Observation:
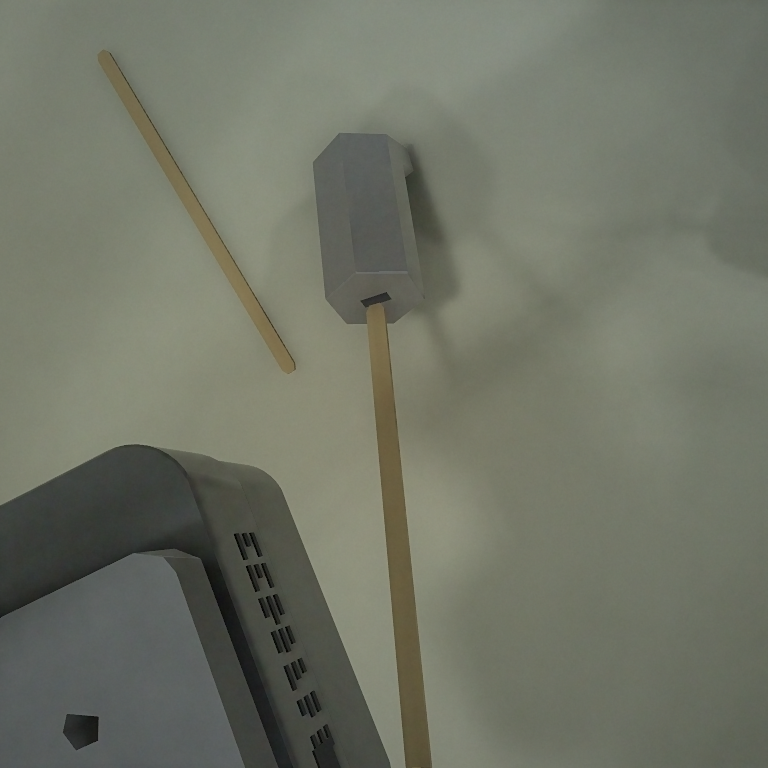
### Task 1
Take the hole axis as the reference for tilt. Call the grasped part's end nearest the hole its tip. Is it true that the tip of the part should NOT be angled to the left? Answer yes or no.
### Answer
no
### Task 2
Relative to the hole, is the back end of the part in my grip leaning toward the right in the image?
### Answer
No
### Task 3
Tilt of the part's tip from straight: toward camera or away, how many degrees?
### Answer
Away, 2°
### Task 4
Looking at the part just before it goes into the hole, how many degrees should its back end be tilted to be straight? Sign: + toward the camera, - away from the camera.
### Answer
-2°
